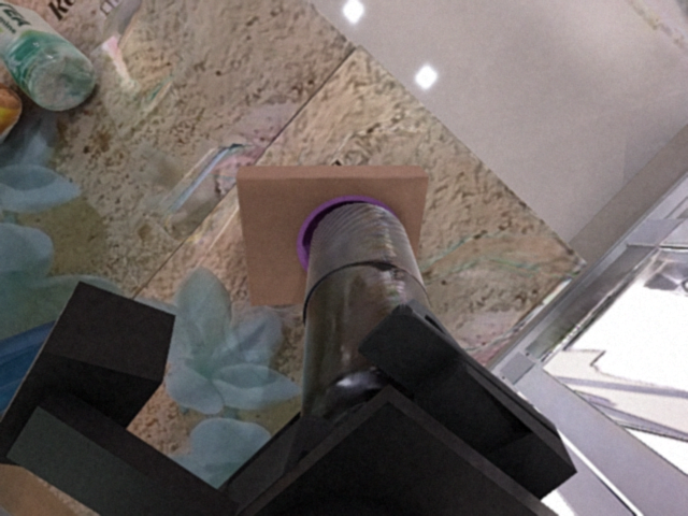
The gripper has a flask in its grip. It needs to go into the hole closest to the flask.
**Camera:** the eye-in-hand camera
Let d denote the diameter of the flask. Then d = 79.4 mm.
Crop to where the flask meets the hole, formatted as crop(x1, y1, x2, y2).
crop(210, 80, 600, 470)
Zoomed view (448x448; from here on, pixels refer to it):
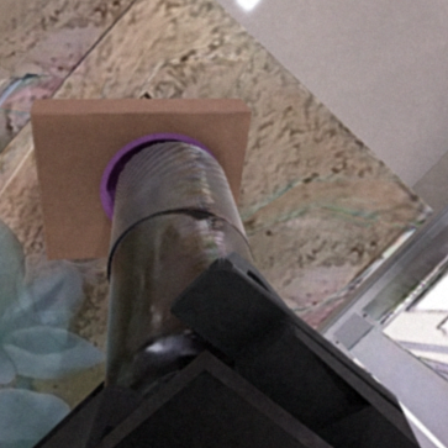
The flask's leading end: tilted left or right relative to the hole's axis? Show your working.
Leading end at [172, 194]
50 mm back along its center line: [176, 230]
If it were straight, that would be at [184, 235]
The difference has a component of 6.5 px left
At about 1.63 px/mm, that's 6.5 / 1.63 = 4.0 mm
Its back end leans asin(4.0 / 50) = 5° that way, so its leading end points right
Final answer: Right
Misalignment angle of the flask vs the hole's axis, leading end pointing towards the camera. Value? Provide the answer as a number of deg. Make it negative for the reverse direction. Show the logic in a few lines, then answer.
If it were straight, the flask would be seen about 32° from end-on
It's seen about 26° from end-on
Its back end leans 32 - 26 = 6° closer to the camera, so its leading end points farther from the camera
Final answer: -6
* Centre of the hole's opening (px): [162, 190]
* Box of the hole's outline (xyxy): [106, 138, 216, 236]
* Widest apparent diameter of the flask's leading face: 112 px
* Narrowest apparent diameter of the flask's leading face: 100 px
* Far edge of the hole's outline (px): [174, 233]
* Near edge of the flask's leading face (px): [158, 143]
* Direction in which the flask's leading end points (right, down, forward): [-0.02, -0.46, 0.89]
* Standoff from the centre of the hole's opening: 7.9 mm
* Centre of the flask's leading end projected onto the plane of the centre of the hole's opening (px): [170, 189]
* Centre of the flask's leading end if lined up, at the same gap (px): [163, 196]
